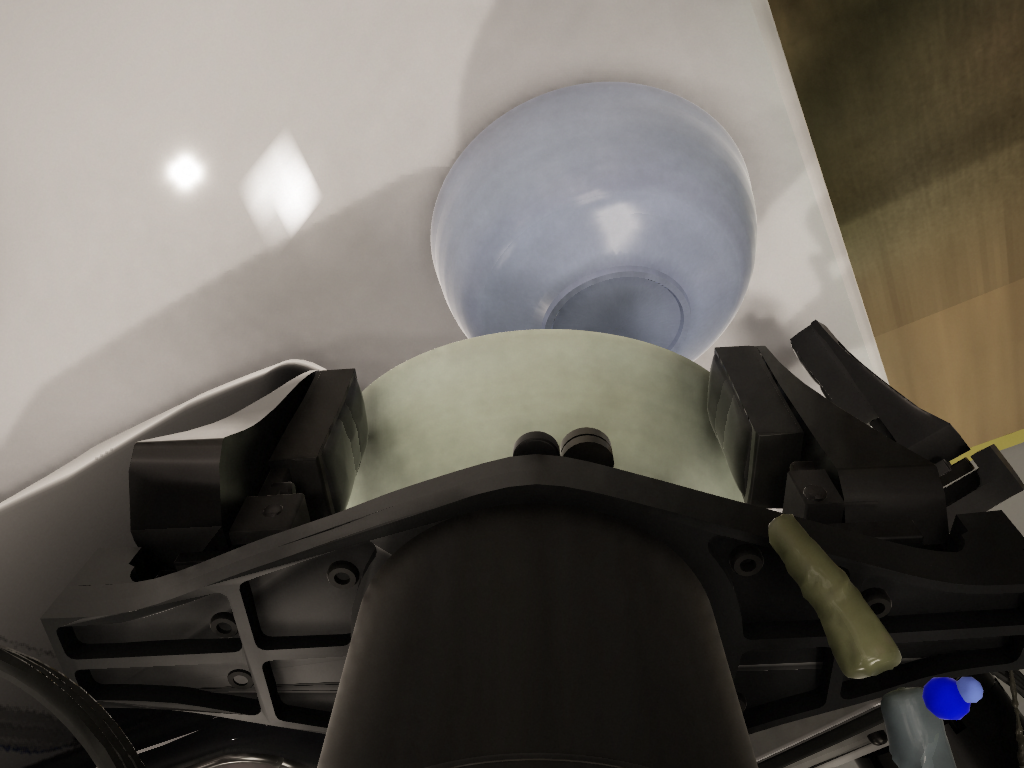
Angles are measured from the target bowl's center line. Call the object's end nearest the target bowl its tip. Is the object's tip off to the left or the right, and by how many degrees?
The right, 5.3°

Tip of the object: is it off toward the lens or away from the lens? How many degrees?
Toward the lens, 5.2°

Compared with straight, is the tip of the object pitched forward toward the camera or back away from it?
The tip is pitched forward toward the camera.

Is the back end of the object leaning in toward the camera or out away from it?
away

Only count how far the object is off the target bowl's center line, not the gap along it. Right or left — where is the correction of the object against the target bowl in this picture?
Right

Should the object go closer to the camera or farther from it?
Closer

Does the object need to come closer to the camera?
Yes.
